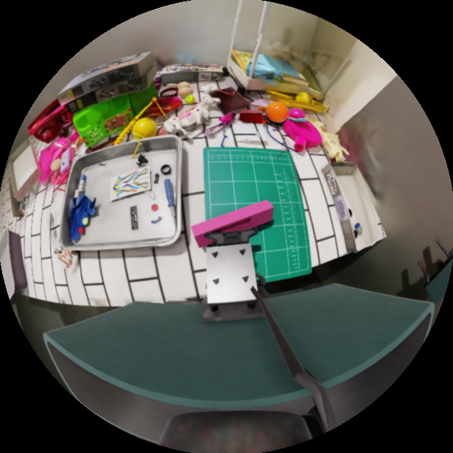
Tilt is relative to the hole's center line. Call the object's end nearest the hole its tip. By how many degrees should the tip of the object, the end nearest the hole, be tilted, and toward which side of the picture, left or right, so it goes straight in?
18.5° to the left

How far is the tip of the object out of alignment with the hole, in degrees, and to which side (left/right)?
18.5 degrees, right

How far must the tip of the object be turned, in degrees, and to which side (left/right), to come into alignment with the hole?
18.5 degrees, left

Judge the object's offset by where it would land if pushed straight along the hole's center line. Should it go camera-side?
No.
